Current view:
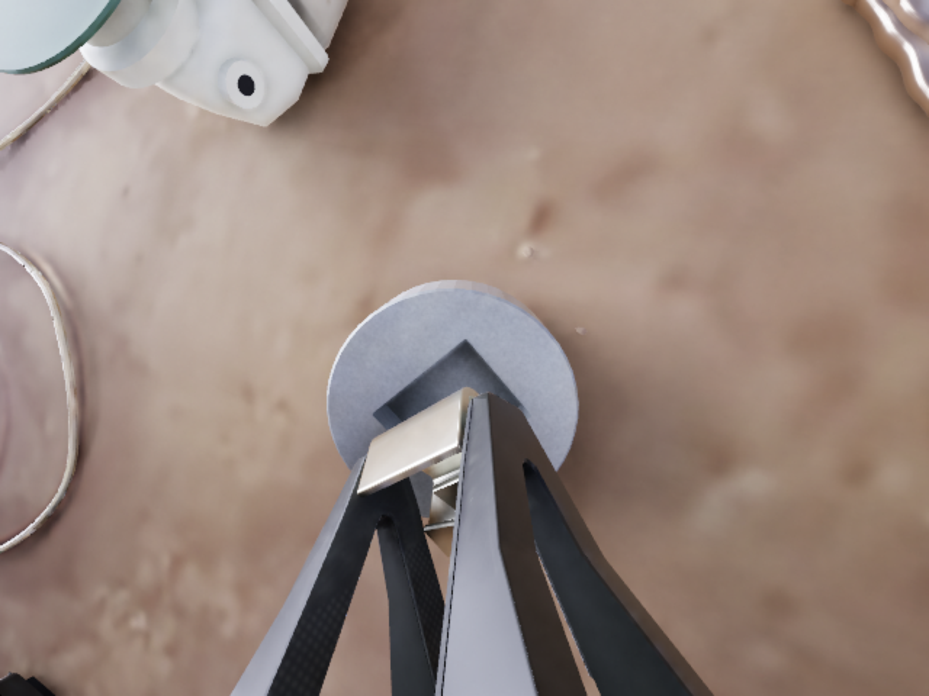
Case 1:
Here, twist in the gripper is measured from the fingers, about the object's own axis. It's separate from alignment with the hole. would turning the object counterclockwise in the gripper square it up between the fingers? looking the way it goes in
no
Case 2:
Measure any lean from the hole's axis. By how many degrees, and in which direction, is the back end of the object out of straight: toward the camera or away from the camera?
26°, away from the camera
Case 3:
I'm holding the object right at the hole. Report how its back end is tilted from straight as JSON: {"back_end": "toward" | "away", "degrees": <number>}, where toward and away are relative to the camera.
{"back_end": "away", "degrees": 26}
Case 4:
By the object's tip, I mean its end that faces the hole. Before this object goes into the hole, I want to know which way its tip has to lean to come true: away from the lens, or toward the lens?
Away from the lens
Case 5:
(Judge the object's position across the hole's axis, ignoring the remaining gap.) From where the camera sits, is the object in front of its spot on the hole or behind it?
in front
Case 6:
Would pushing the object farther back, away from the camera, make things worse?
No
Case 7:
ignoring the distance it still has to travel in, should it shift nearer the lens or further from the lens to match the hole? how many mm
further from the lens, 2.6 mm
